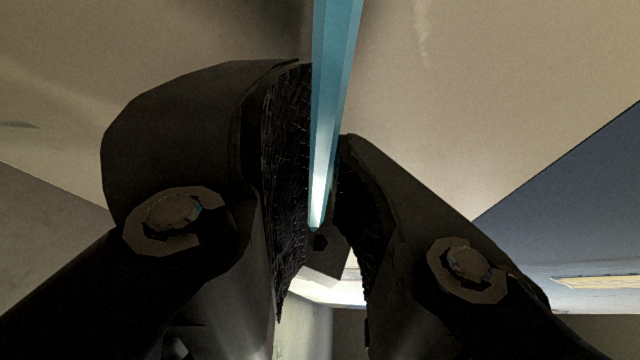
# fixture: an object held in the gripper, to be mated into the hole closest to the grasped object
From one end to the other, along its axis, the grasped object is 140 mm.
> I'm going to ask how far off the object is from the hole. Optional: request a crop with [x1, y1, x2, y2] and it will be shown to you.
[250, 180, 350, 280]
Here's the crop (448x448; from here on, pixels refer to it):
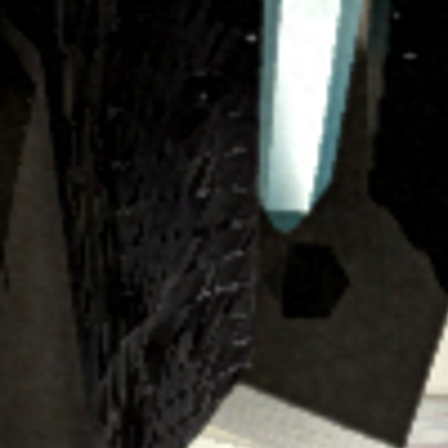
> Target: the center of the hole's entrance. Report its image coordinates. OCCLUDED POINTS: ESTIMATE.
[307, 280]
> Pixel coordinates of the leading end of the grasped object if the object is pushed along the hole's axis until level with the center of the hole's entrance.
[282, 236]
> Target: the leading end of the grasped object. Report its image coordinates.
[283, 230]
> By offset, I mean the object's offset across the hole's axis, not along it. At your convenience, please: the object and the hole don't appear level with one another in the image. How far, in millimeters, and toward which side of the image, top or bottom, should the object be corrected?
Toward the bottom, 5 mm
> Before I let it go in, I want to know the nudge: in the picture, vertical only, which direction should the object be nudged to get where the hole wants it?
Down
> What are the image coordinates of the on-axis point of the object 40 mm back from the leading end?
[304, 40]
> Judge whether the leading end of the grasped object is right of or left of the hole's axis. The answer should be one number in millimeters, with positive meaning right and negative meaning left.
-3
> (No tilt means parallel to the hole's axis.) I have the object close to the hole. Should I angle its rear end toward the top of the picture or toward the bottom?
Bottom
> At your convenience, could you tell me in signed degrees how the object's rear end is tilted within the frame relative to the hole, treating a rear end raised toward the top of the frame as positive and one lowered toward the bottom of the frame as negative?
+6°
